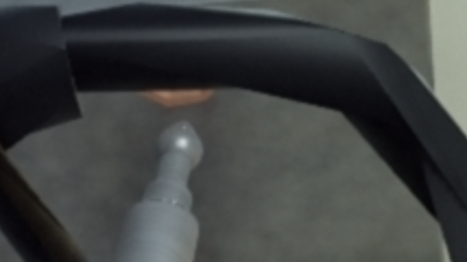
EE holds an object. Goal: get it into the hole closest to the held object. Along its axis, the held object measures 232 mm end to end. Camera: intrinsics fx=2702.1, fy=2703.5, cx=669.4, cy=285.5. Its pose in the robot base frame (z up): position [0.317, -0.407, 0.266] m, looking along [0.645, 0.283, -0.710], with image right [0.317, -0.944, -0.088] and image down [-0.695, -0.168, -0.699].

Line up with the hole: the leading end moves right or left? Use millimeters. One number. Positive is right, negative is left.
0
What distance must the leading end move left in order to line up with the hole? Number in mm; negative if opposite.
0
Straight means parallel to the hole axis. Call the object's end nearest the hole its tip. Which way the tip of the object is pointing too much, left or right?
It points too much to the right.
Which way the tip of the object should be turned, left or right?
It should be turned to the left.
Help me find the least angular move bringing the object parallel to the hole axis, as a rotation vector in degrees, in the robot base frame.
[-1, 1, 12]
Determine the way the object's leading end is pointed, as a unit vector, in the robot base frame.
[0.96, 0.29, 0.03]
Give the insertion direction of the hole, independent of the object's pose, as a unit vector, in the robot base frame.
[0.88, 0.48, 0.00]
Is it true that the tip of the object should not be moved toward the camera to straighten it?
Yes
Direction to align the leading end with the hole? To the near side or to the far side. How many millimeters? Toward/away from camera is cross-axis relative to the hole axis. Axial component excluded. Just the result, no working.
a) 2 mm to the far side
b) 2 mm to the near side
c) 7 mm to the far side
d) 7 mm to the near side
b
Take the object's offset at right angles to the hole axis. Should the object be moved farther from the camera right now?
No
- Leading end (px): (183, 124)
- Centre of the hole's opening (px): (177, 67)
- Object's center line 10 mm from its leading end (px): (171, 180)
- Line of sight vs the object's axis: 45°
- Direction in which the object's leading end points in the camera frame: [0.03, -0.73, 0.68]
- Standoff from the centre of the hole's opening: 8 mm
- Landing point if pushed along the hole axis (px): (181, 82)
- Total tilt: 12°
